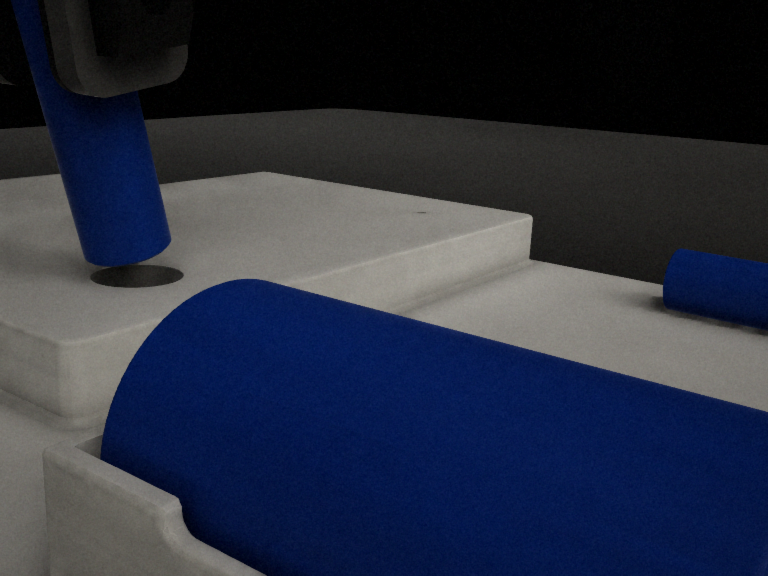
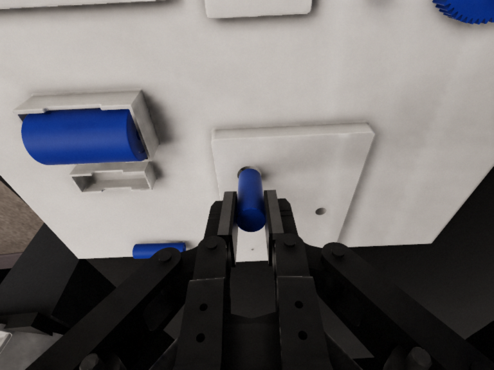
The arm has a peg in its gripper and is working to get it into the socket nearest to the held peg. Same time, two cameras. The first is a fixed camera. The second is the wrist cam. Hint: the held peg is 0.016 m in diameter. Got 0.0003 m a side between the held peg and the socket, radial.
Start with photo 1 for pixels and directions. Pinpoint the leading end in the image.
(128, 248)
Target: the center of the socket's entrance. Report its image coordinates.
(137, 275)
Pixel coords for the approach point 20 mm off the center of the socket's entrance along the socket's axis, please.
(133, 169)
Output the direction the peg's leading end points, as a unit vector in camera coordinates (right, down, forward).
[0.10, 0.88, 0.46]
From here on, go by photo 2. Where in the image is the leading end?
(249, 178)
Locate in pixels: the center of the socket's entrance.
(249, 175)
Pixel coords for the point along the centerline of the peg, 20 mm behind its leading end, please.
(250, 193)
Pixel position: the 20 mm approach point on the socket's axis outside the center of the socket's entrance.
(250, 195)
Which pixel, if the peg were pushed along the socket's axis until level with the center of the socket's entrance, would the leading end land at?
(249, 173)
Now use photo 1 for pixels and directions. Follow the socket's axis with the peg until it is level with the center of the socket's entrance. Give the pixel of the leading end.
(129, 276)
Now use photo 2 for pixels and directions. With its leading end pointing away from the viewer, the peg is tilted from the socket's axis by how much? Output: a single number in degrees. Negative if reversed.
14
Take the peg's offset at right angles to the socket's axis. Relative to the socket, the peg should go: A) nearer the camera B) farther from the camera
B
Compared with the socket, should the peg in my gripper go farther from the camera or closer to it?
It should go farther from the camera.
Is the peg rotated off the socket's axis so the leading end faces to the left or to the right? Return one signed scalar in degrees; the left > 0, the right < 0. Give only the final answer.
-1
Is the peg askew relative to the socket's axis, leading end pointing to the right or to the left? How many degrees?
1 degree right
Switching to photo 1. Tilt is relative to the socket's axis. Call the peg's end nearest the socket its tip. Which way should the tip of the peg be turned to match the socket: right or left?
Left
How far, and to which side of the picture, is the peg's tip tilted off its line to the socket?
11° to the right
